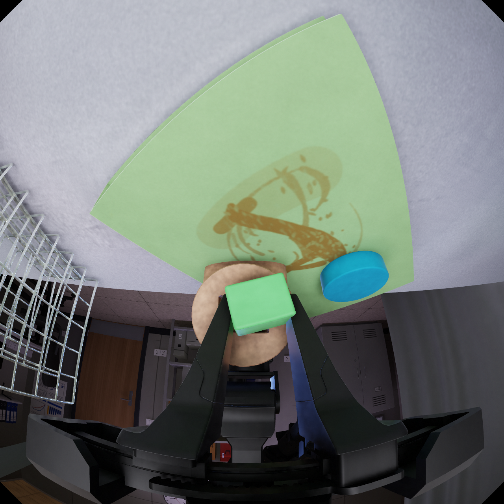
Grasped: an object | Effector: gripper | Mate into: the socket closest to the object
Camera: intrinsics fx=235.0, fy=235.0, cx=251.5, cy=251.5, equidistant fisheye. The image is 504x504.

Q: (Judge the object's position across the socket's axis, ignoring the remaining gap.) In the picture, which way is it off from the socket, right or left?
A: right
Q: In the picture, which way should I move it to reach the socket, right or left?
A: left
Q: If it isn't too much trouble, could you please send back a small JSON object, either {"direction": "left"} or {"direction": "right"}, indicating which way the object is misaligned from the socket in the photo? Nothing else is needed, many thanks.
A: {"direction": "right"}
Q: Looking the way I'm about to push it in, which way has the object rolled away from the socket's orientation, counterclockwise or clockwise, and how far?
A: Counterclockwise, 14.6°.
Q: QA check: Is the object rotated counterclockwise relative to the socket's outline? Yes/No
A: Yes
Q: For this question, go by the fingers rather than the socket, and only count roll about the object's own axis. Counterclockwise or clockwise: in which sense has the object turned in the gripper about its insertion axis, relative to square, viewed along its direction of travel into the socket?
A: Counterclockwise
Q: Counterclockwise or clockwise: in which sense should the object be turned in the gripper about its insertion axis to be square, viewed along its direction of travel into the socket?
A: Clockwise
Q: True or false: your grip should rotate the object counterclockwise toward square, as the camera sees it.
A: False
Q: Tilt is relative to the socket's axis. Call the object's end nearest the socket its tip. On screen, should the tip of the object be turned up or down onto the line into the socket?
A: up
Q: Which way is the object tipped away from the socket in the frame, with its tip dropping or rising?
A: dropping
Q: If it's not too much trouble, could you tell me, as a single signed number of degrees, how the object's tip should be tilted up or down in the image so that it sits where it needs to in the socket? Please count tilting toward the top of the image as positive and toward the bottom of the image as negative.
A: +8.5°
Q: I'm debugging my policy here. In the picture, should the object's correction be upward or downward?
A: Downward
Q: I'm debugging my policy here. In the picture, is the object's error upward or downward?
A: Upward
